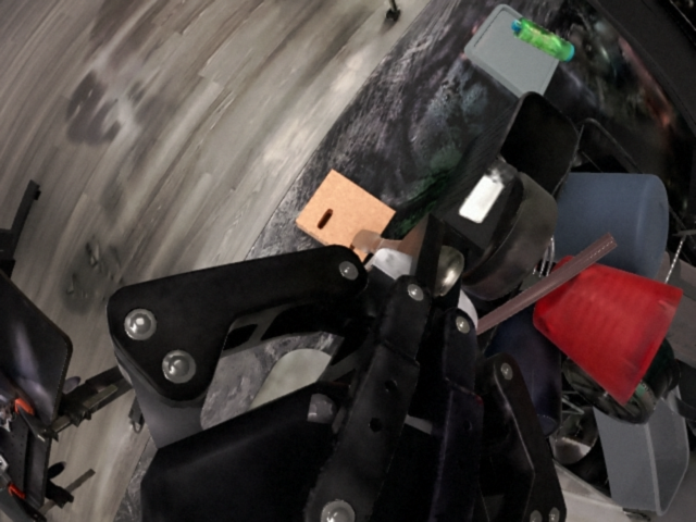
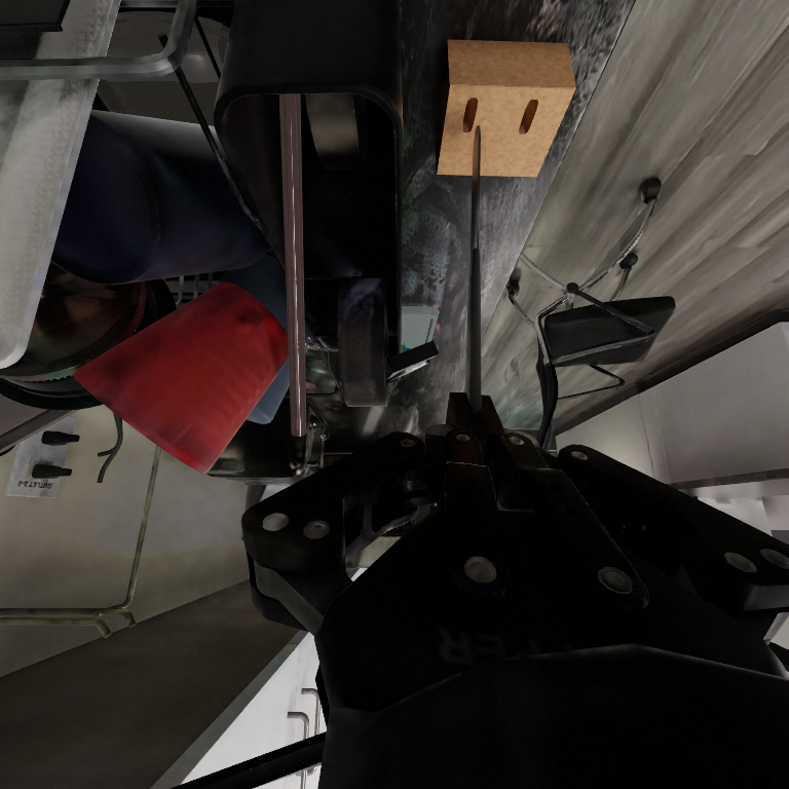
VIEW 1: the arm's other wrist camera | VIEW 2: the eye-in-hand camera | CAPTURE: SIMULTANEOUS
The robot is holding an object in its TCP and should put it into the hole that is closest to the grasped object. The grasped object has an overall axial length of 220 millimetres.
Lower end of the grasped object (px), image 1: [355, 236]
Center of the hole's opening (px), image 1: [357, 240]
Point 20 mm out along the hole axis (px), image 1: [360, 238]
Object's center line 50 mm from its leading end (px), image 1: [363, 240]
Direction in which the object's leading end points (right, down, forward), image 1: [-0.09, -0.14, 0.99]
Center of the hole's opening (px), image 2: [469, 115]
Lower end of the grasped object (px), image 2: [476, 130]
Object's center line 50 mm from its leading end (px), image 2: [476, 185]
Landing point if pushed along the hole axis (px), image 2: [475, 117]
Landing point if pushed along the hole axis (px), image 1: [354, 237]
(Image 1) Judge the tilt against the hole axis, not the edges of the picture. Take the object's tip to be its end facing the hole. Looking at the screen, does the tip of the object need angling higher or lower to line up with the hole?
Lower
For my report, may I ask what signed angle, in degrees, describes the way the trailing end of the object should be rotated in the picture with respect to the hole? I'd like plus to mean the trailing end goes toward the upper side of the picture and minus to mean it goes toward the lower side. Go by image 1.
+9°
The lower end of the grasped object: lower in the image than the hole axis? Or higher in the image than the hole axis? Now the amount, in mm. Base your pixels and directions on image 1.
Higher, 3.0 mm
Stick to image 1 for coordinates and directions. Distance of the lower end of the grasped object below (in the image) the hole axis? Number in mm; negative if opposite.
-3.0
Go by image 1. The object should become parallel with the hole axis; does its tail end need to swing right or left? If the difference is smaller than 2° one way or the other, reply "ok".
ok
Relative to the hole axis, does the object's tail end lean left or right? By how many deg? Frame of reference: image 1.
0°
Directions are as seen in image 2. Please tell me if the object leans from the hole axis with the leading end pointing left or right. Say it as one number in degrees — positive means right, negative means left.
3
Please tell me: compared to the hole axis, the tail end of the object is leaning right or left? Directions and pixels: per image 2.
Left
